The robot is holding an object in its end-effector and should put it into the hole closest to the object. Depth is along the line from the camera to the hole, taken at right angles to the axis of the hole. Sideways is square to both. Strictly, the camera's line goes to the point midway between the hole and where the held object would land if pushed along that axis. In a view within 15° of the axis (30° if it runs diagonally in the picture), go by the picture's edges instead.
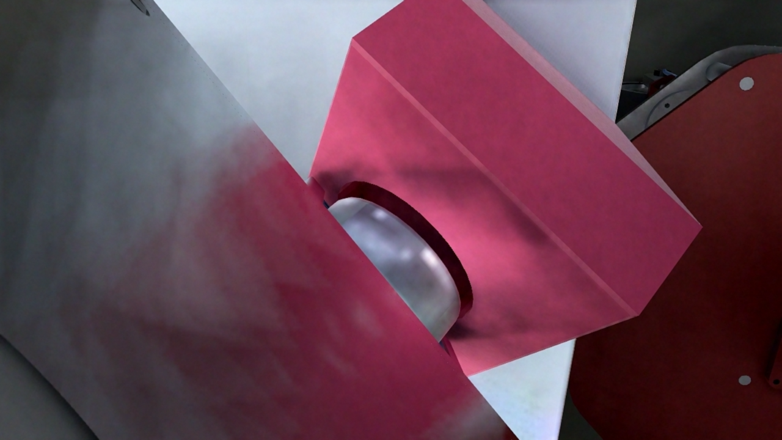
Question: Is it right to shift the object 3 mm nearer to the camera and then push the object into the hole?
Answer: Yes. It's already straight, so go ahead.
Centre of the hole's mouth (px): (401, 252)
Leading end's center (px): (396, 259)
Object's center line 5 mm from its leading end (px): (384, 272)
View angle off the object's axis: 67°
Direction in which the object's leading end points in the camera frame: [0.65, -0.63, 0.42]
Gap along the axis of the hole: 1 mm
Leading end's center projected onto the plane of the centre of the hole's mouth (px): (399, 257)
